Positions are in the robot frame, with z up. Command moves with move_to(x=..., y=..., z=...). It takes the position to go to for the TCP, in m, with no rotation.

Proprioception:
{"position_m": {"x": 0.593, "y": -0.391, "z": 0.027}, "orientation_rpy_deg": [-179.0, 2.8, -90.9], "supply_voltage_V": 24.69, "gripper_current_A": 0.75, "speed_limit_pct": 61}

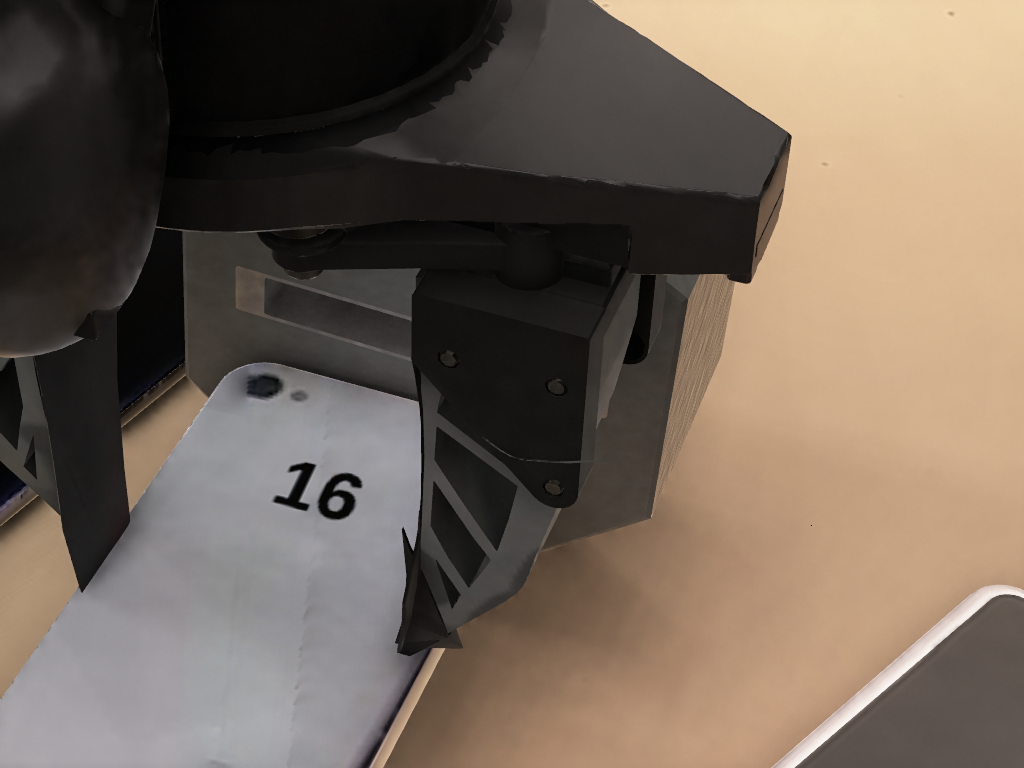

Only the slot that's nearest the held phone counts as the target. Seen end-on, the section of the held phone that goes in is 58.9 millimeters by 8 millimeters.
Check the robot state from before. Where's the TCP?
{"x": 0.593, "y": -0.391, "z": 0.027}
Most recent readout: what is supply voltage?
24.69 V
